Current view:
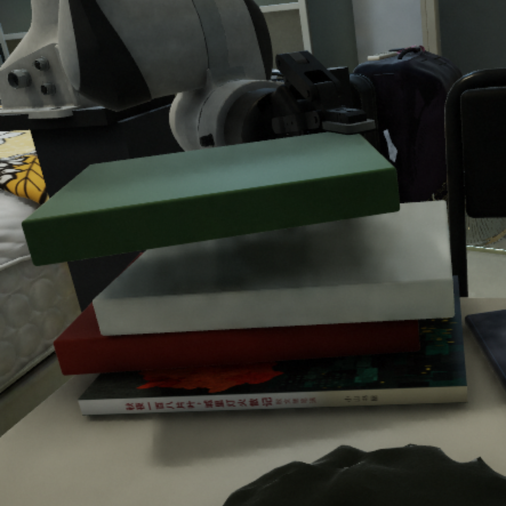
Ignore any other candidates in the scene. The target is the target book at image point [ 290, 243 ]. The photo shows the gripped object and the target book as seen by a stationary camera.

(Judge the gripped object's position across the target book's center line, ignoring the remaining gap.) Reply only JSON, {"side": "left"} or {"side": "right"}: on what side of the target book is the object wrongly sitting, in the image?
{"side": "left"}
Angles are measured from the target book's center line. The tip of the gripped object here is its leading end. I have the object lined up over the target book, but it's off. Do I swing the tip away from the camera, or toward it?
Away from the camera.
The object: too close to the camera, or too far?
Too close
